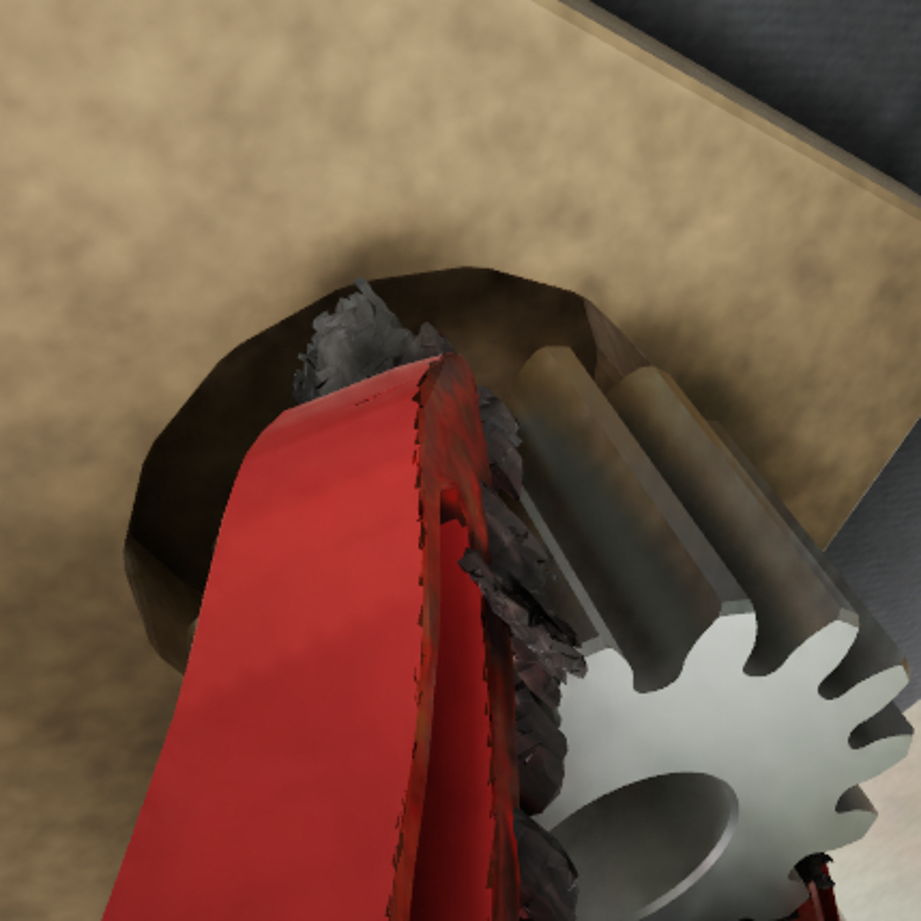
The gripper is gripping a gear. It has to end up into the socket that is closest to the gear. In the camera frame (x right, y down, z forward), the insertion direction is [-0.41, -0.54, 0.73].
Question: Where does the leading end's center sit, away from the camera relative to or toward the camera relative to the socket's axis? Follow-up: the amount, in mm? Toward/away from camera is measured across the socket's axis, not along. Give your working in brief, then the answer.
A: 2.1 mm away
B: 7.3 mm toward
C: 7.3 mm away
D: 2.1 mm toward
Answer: Leading end at (481, 583), socket at (419, 520)
Gap along the axis ≈ 7.0 mm
Pushed straight in, it lands at (450, 527)
Its miss has a component of 20.2 px away from the camera
Scale that way ≈ 9.73 px/mm
Offset = 20.2 / 9.73 = 2.1 mm
So: A
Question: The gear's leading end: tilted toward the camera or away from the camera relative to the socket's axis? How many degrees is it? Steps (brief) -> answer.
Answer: If it were straight, the gear would be seen about 45° from end-on
It's seen about 49° from end-on
Its tail end leans 49 - 45 = 4° away from the camera, so its leading end points toward the camera
So: Toward, 4°
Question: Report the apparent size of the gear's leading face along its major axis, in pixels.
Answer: 583 px
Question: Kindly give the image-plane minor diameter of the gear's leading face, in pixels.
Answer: 381 px
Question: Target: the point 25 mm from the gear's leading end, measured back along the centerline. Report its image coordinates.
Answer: (623, 857)
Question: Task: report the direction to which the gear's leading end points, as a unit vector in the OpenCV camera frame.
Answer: [-0.42, -0.60, 0.68]
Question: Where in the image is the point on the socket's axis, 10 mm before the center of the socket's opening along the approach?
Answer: (462, 603)
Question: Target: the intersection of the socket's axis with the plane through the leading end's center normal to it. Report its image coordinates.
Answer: (449, 577)
